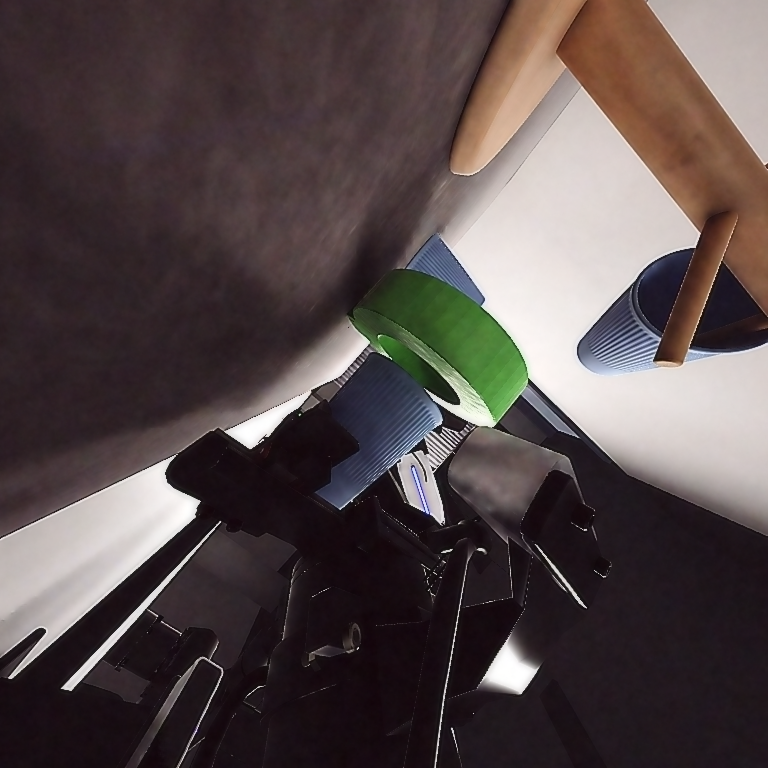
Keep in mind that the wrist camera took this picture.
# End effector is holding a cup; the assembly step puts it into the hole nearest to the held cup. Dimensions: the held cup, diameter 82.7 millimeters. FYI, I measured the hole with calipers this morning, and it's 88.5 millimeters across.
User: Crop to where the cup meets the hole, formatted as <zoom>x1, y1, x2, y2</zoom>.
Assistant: <zoom>310, 280, 520, 490</zoom>
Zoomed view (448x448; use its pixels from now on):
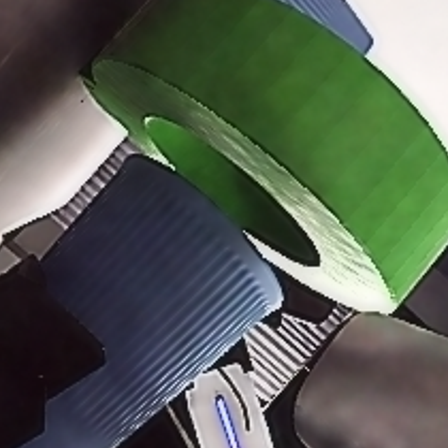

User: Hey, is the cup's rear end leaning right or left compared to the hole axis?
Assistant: left

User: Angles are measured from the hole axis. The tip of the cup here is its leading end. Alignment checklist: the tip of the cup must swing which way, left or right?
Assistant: left

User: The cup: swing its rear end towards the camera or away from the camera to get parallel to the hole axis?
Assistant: away

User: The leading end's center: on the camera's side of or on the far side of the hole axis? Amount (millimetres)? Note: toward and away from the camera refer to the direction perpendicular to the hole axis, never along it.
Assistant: Unclear from this view: somewhere between 11.0 mm to the camera's side and 6.0 mm to the far side. A closer look or another angle would help.
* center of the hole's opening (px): (227, 194)
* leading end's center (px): (199, 232)
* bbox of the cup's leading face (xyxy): [126, 151, 283, 306]
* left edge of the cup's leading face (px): (126, 160)
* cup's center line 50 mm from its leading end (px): (109, 324)
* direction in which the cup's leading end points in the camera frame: [0.70, -0.68, 0.21]
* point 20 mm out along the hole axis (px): (195, 232)
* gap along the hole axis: 18.8 mm
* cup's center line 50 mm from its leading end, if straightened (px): (116, 329)
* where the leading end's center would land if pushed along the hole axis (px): (230, 196)
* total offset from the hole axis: 1.6 mm
